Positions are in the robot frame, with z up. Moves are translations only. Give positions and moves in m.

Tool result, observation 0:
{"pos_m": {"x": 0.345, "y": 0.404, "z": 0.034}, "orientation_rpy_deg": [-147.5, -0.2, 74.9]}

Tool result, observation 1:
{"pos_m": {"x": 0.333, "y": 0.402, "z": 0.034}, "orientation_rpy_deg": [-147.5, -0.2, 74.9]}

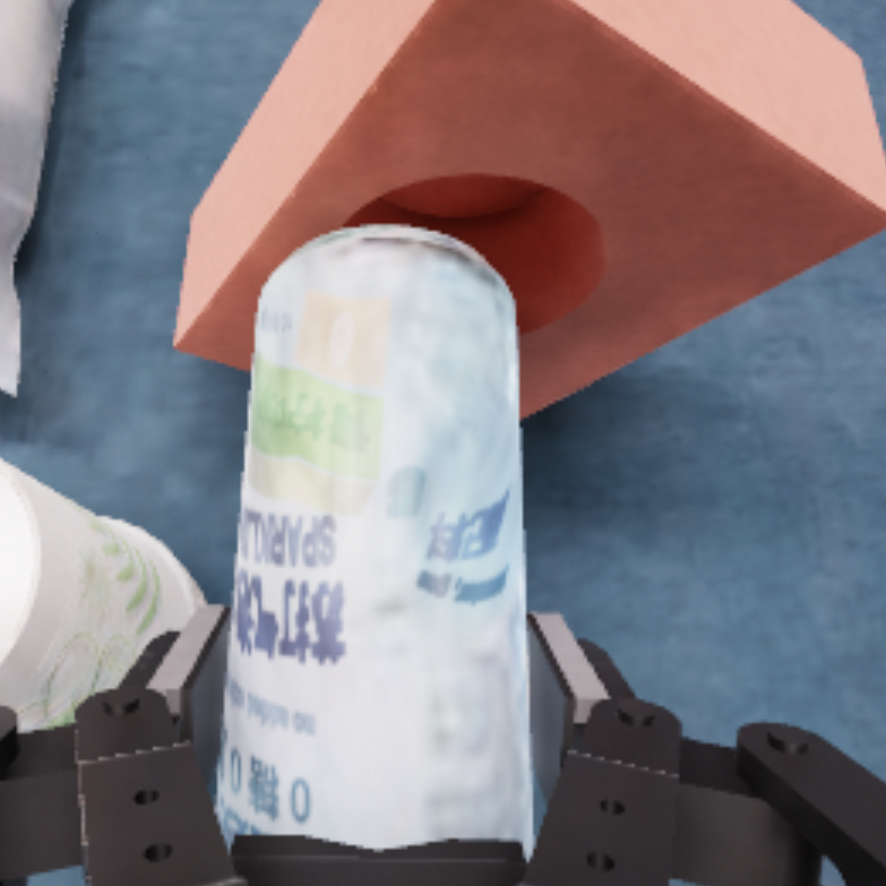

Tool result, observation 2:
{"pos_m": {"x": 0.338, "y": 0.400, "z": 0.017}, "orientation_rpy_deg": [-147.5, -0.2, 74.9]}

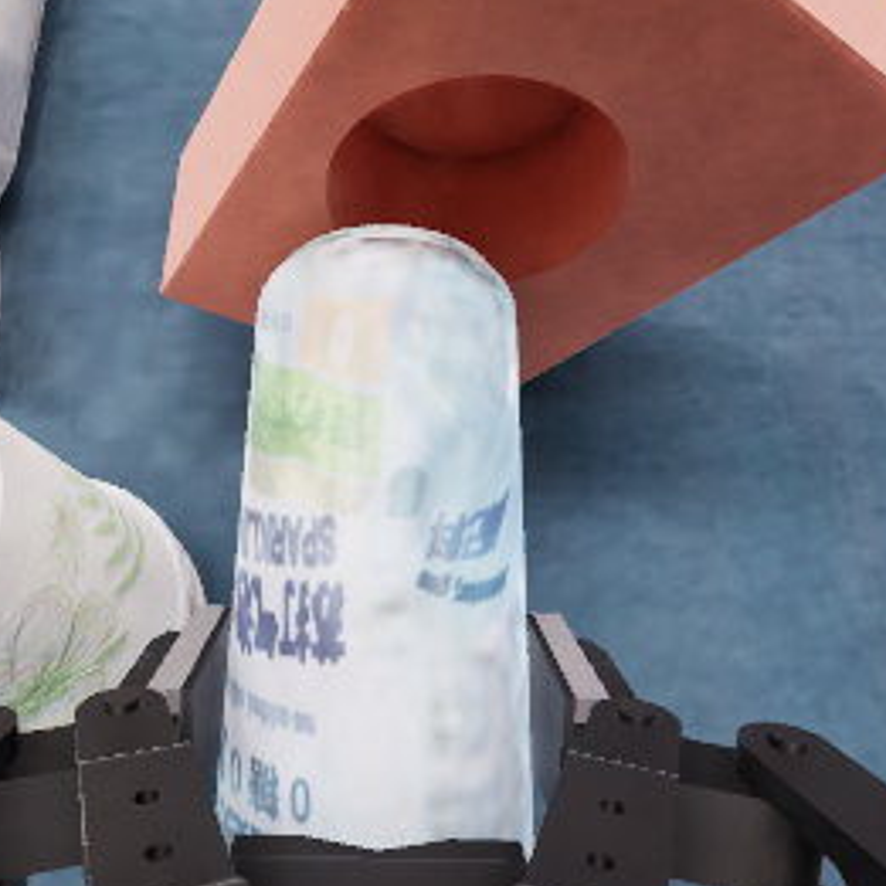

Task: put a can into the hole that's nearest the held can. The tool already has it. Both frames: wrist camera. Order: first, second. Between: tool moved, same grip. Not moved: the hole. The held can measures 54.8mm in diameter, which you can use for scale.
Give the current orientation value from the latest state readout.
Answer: [-147.5, -0.2, 74.9]

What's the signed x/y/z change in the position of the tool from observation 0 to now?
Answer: {"x": -0.007, "y": -0.004, "z": -0.017}
